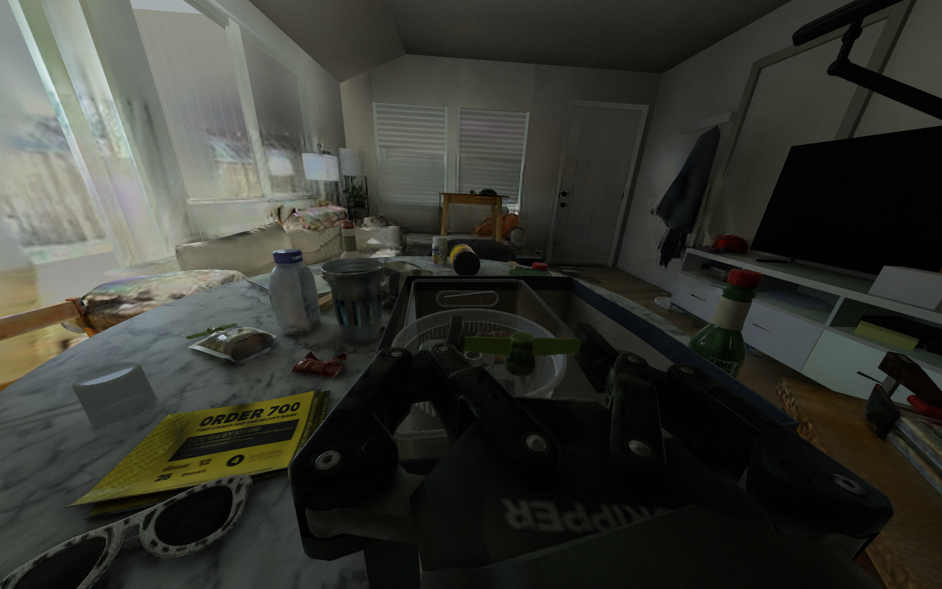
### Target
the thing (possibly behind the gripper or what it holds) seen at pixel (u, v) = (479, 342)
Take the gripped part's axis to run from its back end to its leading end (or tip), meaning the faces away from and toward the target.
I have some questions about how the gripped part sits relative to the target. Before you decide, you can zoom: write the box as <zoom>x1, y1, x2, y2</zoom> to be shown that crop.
<zoom>380, 59, 910, 589</zoom>
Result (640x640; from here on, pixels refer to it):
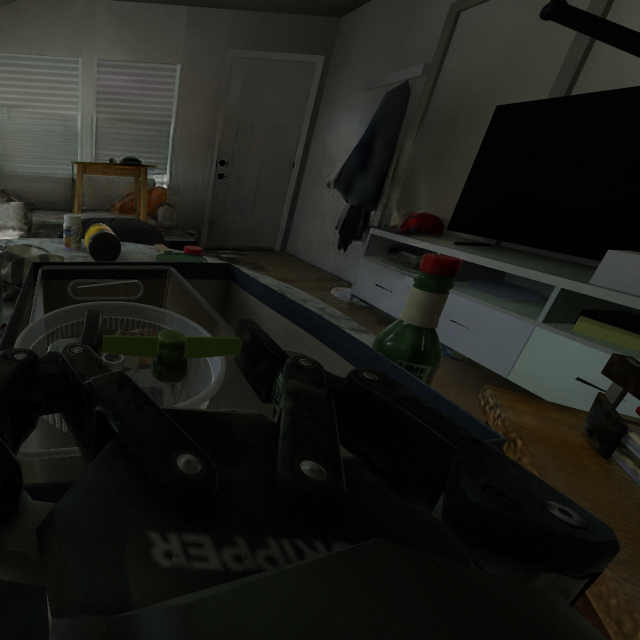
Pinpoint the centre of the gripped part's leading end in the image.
(168, 374)
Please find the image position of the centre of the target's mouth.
(119, 342)
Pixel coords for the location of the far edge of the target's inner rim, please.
(128, 303)
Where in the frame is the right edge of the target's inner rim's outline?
(219, 353)
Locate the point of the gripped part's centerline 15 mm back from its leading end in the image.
(170, 348)
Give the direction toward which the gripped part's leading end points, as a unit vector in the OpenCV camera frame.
[-0.02, 0.93, 0.37]
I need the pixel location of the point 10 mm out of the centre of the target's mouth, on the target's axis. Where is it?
(120, 326)
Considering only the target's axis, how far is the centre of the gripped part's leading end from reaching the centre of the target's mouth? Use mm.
0.2 mm
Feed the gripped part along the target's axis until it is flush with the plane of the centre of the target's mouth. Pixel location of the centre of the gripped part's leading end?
(168, 374)
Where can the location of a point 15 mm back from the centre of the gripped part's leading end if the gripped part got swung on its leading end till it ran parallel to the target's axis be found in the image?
(171, 347)
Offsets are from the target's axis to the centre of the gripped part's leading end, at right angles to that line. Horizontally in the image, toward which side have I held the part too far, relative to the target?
The right.
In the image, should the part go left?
Yes
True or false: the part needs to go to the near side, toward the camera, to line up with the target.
False
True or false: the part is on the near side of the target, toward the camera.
True
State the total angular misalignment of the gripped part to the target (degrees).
2 degrees
